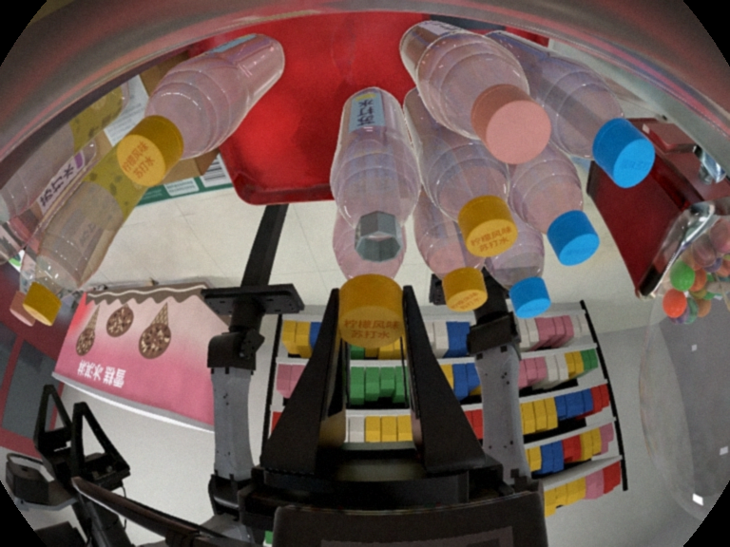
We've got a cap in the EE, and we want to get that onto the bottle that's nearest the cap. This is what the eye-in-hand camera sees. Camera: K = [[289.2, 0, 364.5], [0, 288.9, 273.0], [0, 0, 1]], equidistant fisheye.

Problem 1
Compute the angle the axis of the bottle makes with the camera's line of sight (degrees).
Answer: 48 degrees
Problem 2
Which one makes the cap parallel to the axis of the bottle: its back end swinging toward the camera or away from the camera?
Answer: Away
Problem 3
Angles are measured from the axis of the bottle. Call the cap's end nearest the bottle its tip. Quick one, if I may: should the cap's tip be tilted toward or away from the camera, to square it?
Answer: Toward
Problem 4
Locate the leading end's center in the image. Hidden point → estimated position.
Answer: [370, 298]
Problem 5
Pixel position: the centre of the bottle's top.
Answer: [379, 248]
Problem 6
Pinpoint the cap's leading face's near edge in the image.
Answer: [369, 273]
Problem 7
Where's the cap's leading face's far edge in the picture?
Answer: [371, 320]
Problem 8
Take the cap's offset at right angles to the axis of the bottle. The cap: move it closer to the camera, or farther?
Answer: Closer
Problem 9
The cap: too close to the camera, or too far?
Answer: Too far
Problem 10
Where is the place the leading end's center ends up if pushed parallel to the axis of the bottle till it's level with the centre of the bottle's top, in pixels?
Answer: [370, 251]
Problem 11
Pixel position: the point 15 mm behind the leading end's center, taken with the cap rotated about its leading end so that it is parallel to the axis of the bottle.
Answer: [371, 327]
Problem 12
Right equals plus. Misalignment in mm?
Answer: -4.9 mm
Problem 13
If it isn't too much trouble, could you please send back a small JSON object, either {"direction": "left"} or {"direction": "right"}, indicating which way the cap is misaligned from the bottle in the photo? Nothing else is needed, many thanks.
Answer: {"direction": "left"}
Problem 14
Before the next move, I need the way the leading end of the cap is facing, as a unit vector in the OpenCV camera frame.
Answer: [0.00, -0.65, 0.76]
